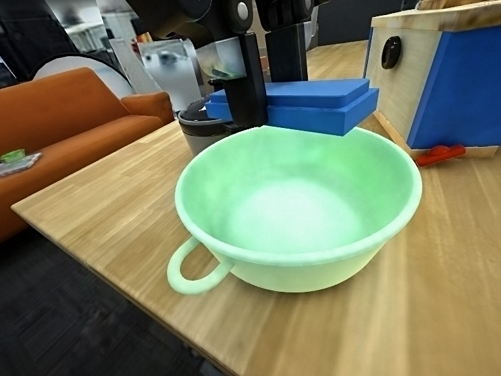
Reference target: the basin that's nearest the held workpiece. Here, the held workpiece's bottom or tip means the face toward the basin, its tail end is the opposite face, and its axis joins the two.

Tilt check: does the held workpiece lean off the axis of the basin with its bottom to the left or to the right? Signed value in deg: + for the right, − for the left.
2.3
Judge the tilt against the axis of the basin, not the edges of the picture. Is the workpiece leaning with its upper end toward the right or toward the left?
Its upper end is leaning toward the left.
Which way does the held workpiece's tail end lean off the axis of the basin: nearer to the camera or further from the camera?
further
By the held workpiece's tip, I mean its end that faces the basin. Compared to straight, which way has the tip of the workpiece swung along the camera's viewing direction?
Toward the camera
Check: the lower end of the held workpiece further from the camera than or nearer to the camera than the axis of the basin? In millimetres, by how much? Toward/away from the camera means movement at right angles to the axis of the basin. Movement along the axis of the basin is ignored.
5.2 mm nearer
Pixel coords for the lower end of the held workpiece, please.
[275, 114]
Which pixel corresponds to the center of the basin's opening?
[283, 162]
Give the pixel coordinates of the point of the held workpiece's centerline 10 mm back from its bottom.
[273, 96]
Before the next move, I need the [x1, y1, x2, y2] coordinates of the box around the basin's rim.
[180, 122, 412, 253]
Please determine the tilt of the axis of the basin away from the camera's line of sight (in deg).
59.0
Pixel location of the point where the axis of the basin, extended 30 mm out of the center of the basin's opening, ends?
[281, 120]
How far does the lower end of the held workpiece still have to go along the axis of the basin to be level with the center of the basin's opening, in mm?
35.9 mm
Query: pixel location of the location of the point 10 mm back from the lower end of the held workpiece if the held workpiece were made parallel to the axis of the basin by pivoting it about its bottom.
[273, 96]
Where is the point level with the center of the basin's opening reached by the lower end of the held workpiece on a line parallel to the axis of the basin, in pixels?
[279, 167]
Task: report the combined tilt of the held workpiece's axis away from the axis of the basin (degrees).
2.9
